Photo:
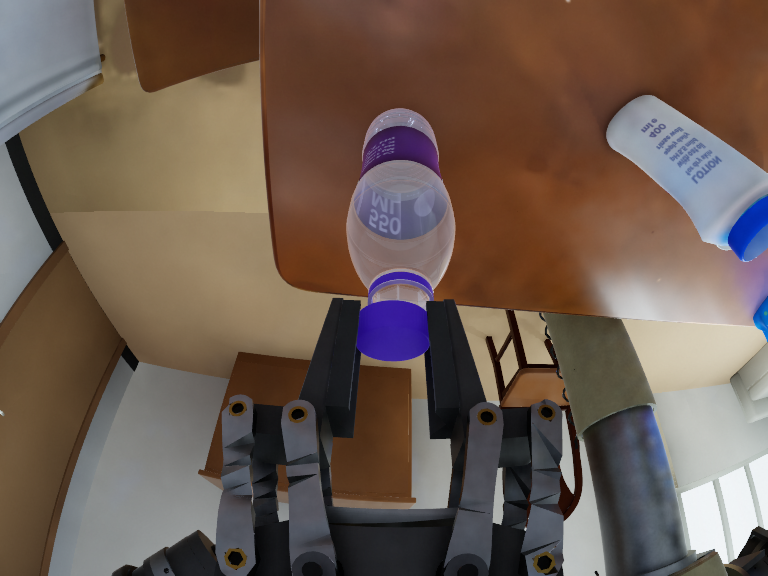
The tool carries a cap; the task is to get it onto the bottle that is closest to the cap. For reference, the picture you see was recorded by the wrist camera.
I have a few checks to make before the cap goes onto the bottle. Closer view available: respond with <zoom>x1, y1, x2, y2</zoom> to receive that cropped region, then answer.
<zoom>320, 240, 440, 360</zoom>
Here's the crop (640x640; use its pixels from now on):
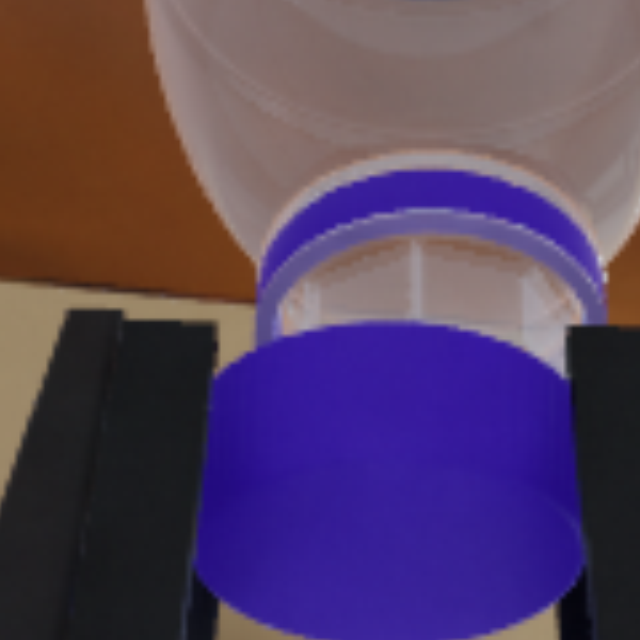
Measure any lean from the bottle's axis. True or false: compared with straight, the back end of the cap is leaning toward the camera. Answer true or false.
false
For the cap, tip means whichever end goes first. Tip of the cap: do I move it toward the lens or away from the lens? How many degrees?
Away from the lens, 6°
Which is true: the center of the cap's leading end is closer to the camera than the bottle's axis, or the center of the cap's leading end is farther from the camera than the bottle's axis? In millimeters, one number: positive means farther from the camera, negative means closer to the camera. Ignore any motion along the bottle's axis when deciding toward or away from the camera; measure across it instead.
-3.6
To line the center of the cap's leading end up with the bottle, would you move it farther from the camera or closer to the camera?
Farther
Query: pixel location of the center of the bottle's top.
(430, 422)
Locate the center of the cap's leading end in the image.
(389, 437)
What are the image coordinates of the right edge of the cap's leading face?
(589, 437)
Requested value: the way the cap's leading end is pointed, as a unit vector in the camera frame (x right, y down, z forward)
[0.02, -0.78, 0.62]
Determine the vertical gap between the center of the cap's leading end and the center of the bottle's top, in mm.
4.7
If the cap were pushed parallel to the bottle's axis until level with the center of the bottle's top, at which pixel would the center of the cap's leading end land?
(390, 394)
